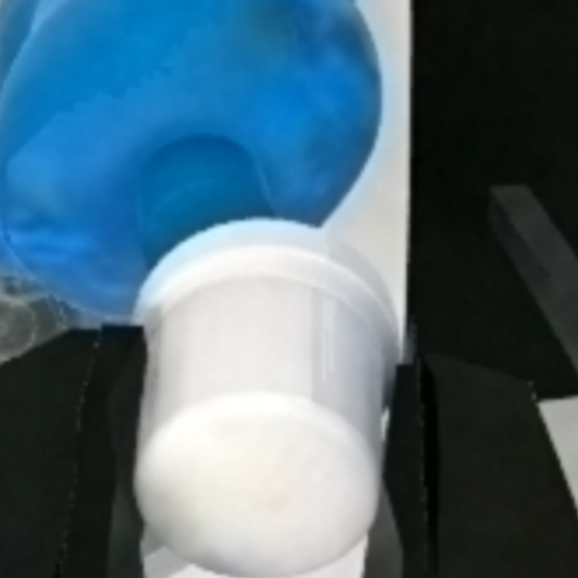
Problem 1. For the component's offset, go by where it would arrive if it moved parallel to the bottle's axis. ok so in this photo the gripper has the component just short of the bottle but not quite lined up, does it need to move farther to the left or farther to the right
farther to the left

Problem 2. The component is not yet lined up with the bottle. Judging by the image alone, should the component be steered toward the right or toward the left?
Toward the left

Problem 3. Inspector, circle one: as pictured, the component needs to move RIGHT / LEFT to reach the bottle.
Left

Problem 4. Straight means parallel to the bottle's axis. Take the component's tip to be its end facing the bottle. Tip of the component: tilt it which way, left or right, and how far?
8.5° to the left
